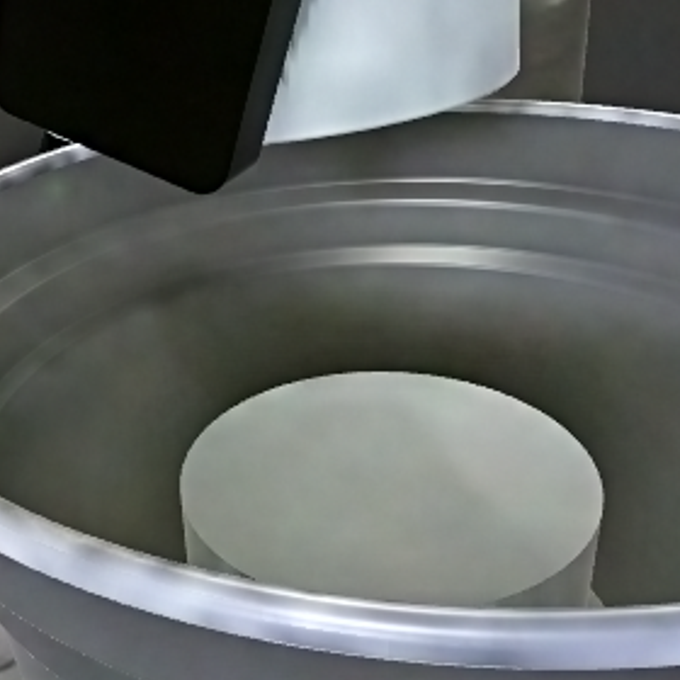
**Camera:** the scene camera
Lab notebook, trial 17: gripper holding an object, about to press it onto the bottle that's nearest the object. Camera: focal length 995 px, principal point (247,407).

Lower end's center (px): (276,90)
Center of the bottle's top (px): (386,469)
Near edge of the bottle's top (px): (399,612)
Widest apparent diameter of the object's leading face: 479 px
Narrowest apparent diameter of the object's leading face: 96 px
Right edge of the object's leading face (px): (517,64)
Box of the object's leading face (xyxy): [43, 44, 519, 154]
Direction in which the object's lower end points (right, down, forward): [0.12, 0.87, 0.47]
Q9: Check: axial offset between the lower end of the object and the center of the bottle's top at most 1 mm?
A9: No
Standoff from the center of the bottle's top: 32.2 mm
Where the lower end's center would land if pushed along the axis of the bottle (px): (285,373)
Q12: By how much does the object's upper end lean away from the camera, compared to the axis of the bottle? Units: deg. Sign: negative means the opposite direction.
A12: +1.6
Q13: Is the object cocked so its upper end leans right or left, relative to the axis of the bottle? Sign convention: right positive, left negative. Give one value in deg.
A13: -4.1
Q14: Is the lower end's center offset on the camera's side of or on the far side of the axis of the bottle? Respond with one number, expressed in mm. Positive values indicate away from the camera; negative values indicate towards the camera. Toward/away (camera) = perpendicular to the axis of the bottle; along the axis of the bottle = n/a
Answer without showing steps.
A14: +20.1
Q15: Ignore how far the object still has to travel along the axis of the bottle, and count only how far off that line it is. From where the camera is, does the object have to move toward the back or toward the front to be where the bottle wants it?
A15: front
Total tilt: 4.4°
